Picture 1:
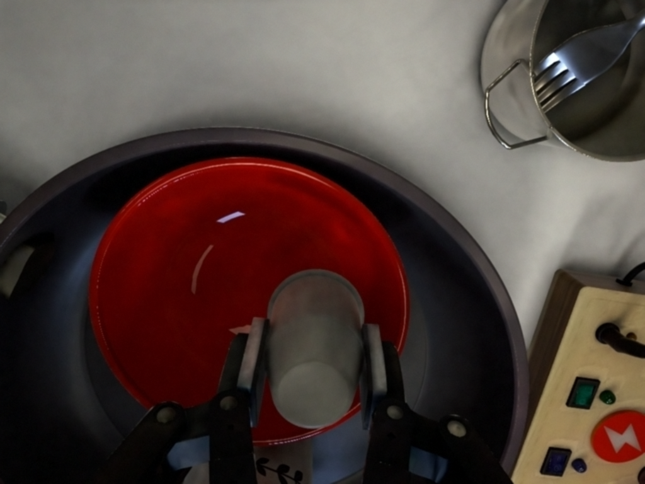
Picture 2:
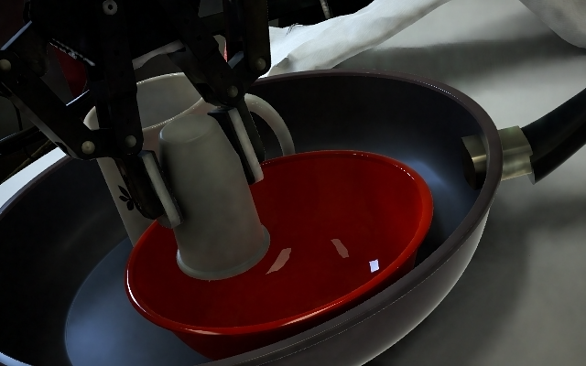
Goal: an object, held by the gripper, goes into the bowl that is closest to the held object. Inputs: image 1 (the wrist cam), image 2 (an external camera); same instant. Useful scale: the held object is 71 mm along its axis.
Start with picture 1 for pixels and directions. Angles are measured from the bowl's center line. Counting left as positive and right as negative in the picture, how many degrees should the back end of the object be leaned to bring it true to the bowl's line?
-2°
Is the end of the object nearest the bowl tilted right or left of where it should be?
right
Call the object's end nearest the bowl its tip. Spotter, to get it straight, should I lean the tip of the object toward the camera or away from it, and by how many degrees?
Toward the camera, 5°
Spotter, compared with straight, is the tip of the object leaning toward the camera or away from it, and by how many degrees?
Away from the camera, 5°
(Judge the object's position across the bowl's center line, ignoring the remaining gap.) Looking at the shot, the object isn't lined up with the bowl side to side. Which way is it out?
Right
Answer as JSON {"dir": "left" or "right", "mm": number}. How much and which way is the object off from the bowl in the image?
{"dir": "right", "mm": 31.7}
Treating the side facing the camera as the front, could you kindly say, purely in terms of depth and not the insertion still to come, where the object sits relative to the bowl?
In front of it
